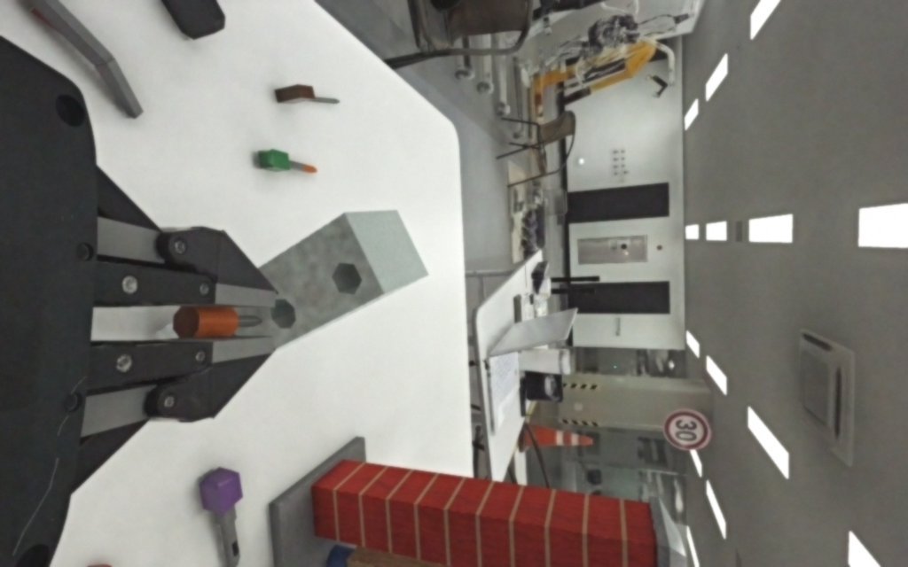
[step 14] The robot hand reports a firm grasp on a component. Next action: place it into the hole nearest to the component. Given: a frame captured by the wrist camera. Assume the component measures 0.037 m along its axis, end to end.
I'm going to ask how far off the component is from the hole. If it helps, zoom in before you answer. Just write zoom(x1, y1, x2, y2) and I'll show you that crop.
zoom(130, 250, 330, 450)
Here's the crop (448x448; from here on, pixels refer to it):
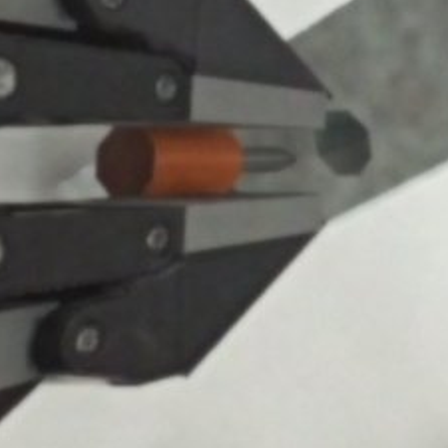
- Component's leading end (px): (293, 159)
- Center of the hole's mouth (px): (342, 143)
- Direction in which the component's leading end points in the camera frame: [0.27, 0.07, 0.96]
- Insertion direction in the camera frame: [0.33, -0.19, 0.92]
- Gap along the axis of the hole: 4 mm
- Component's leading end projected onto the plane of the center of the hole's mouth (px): (308, 154)
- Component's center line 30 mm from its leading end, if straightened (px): (155, 207)
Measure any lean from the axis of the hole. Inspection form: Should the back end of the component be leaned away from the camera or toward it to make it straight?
The back end should be leaned 8° away from the camera.
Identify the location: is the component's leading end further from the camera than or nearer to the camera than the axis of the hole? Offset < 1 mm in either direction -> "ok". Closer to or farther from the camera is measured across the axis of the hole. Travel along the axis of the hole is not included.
Further
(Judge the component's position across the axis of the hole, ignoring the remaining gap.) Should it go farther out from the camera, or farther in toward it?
Farther in toward the camera, 9 mm.
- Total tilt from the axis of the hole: 15°
